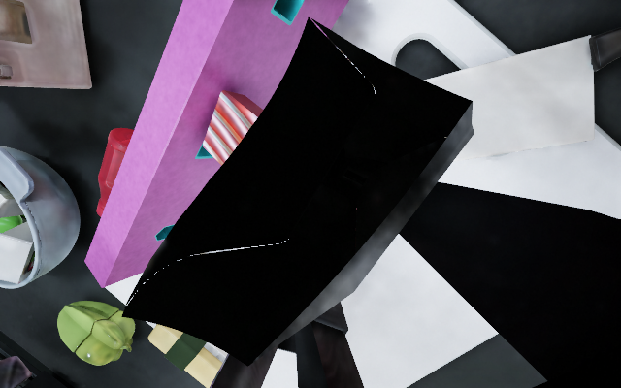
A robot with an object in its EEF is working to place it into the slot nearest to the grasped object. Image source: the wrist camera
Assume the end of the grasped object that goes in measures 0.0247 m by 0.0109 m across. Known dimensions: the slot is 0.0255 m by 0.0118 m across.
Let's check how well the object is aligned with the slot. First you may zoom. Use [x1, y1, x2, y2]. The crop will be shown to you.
[110, 20, 300, 210]
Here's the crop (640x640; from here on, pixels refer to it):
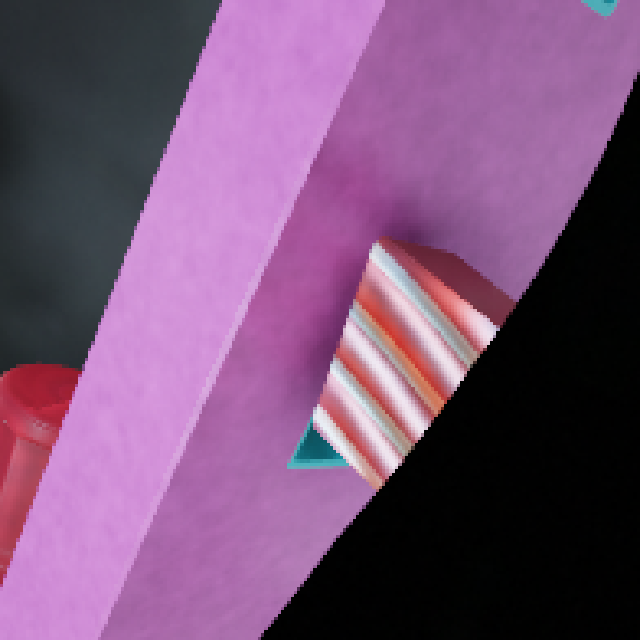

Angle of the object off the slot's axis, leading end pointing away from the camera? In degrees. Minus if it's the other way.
+8.9

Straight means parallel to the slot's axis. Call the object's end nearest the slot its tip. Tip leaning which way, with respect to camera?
Away from the camera.

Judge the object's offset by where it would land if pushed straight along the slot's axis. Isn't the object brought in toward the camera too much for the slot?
Yes

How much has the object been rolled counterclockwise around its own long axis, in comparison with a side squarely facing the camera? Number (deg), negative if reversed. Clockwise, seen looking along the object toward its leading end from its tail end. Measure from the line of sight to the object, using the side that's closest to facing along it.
+26.9
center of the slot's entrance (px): (369, 383)
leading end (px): (378, 337)
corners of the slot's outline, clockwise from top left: (378, 293), (446, 304), (361, 459), (292, 461)
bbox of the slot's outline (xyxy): [292, 293, 446, 461]
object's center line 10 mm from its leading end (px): (428, 381)
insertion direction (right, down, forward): [-0.68, -0.69, 0.26]
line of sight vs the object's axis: 44.7°
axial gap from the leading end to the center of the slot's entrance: 2.5 mm
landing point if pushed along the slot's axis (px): (366, 324)
